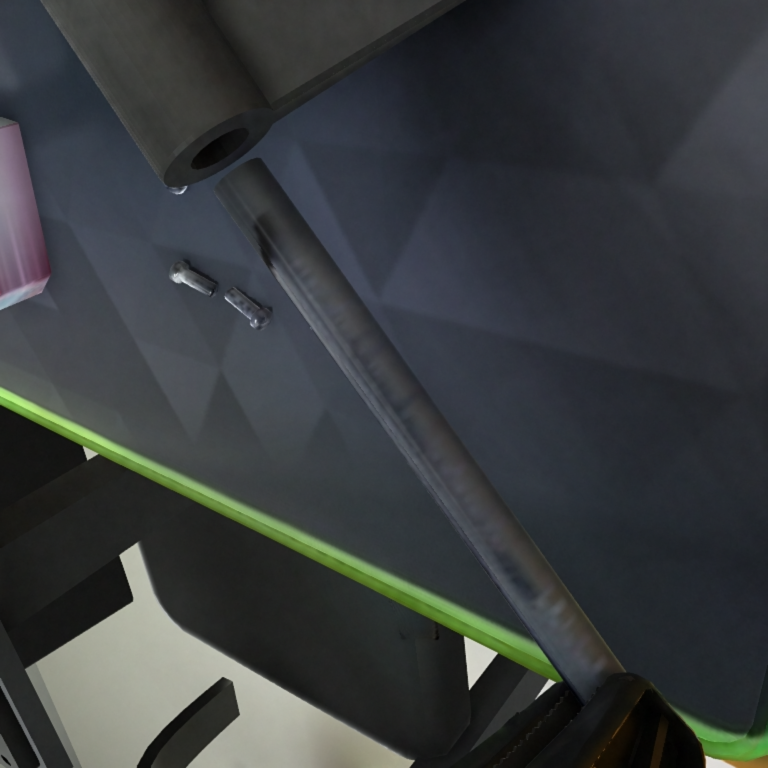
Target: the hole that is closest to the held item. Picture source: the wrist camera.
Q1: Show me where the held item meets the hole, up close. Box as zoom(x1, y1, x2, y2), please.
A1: zoom(160, 70, 450, 360)
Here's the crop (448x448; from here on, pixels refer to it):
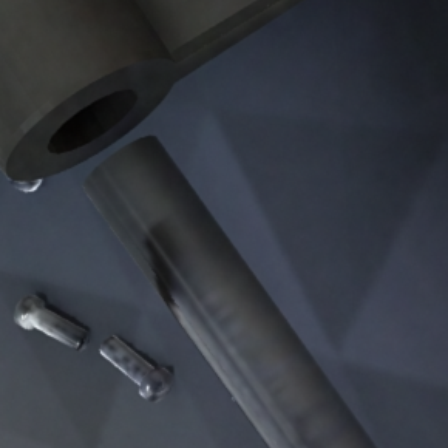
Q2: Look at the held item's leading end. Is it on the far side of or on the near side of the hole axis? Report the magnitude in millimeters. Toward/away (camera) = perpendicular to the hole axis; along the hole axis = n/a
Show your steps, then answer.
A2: Leading end at (119,163), hole at (93,122)
Gap along the axis ≈ 2.4 mm
Pushed straight in, it lands at (102,137)
Its miss has a component of 18.3 px to the far side
Scale that way ≈ 3.93 px/mm
Offset = 18.3 / 3.93 = 4.7 mm
=> 4.7 mm to the far side
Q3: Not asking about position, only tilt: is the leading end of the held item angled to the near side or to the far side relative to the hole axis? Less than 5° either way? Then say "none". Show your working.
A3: Leading end at (119,163)
20 mm back along its center line: (267,368)
If it were straight, that would be at (259,373)
The difference has a component of 0.1 px to the far side
At about 0.9 px/mm, that's 0.1 / 0.9 = 0.1 mm
Its back end leans asin(0.1 / 20) = 0° that way
=> none
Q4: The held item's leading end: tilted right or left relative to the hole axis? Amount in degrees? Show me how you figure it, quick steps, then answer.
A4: Leading end at (119,163)
20 mm back along its center line: (267,368)
If it were straight, that would be at (259,373)
The difference has a component of 8.9 px right
At about 12.5 px/mm, that's 8.9 / 12.5 = 0.7 mm
Its back end leans asin(0.7 / 20) = 2° that way, so its leading end points left
=> 2° left
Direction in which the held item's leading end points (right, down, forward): [-0.58, -0.81, -0.05]
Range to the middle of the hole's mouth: 10.1 cm
